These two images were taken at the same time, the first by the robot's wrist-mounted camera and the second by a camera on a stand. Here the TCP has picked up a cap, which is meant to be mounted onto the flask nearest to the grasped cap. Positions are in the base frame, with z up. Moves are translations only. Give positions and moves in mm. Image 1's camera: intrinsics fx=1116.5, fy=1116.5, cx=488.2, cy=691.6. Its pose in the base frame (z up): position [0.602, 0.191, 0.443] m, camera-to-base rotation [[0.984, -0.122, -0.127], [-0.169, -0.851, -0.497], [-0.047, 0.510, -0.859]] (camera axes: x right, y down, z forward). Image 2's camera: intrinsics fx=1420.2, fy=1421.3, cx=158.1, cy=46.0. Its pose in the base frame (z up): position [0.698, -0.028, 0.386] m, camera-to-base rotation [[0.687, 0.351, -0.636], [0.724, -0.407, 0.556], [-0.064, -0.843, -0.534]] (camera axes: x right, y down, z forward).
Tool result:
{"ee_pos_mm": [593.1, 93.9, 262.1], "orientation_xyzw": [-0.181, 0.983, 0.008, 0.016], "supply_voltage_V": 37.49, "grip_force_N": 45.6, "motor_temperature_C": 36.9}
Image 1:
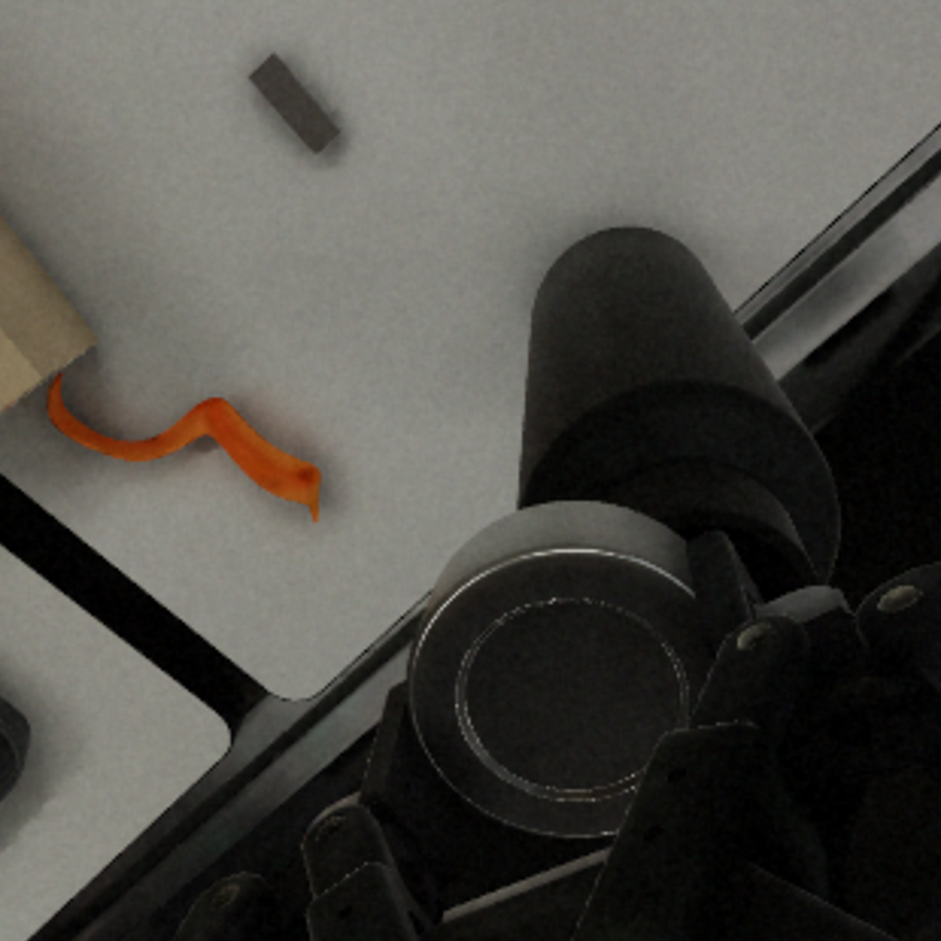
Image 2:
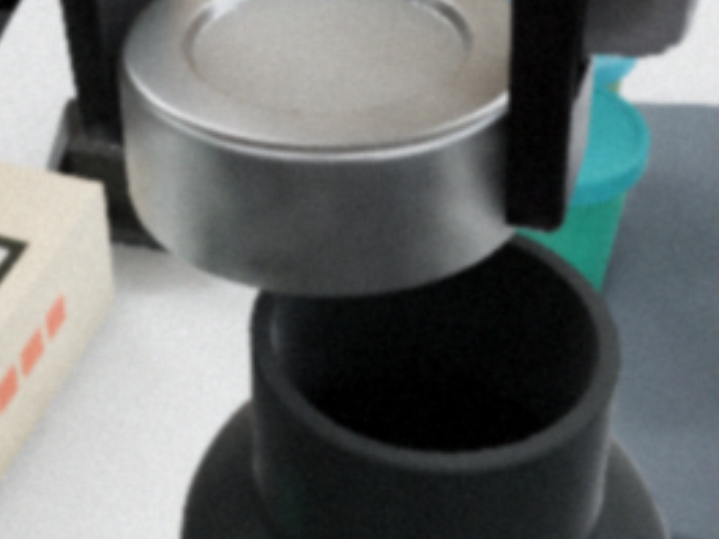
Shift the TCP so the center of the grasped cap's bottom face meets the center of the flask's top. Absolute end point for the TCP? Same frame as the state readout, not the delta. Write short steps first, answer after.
Now at [593.1, 93.9, 262.1]
Move by [22.8, -5.4, -11.1]
x: 593.1 + 22.8 = 615.9
y: 93.9 - 5.4 = 88.5
z: 262.1 - 11.1 = 251.0
=> [615.9, 88.5, 251.0]
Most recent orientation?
[-0.181, 0.983, 0.008, 0.016]
